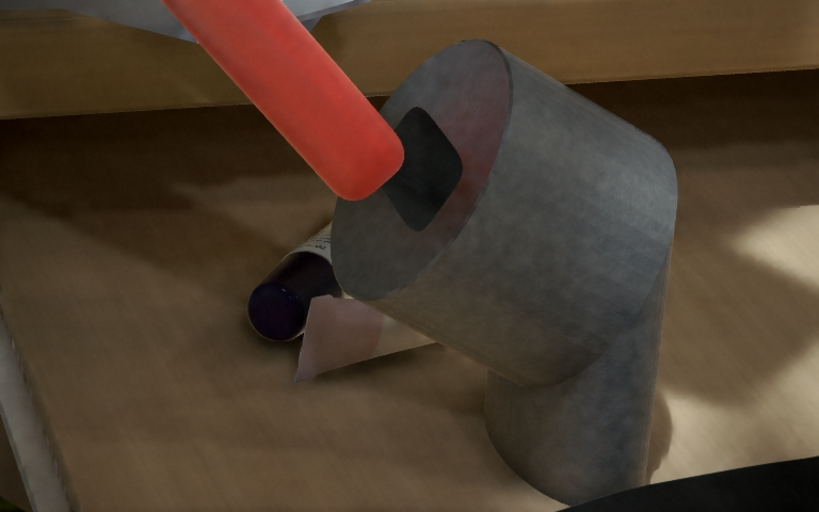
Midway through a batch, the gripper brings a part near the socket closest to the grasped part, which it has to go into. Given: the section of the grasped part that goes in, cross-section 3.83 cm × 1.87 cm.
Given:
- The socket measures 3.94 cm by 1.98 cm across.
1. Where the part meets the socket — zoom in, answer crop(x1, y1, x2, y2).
crop(130, 0, 570, 440)
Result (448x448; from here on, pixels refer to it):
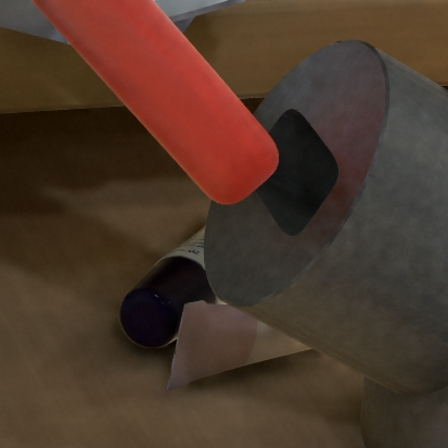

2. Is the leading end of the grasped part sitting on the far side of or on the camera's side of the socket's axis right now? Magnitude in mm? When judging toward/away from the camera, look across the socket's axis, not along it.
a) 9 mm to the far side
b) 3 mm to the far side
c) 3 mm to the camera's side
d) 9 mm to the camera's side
b

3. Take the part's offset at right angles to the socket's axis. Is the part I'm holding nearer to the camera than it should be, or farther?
It's farther than it should be.

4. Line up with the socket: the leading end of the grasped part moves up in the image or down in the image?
up

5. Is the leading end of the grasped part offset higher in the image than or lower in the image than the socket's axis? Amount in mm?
lower, 5 mm
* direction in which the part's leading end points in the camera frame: [0.57, 0.64, 0.51]
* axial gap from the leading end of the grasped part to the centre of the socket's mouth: 8 mm
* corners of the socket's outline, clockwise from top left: (292, 98), (344, 171), (292, 246), (242, 170)
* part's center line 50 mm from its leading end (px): (108, 16)
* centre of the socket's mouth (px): (292, 170)

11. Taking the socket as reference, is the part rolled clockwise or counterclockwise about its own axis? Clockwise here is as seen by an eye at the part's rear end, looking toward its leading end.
counterclockwise

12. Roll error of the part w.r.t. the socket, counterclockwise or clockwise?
counterclockwise

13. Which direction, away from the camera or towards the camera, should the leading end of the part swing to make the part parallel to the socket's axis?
towards

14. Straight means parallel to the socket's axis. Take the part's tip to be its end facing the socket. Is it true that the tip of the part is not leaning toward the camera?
Yes
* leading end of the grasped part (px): (247, 174)

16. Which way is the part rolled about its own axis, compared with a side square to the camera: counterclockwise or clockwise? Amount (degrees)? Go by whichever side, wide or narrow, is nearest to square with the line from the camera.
clockwise, 2°
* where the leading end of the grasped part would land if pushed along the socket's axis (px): (274, 189)
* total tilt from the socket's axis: 18°
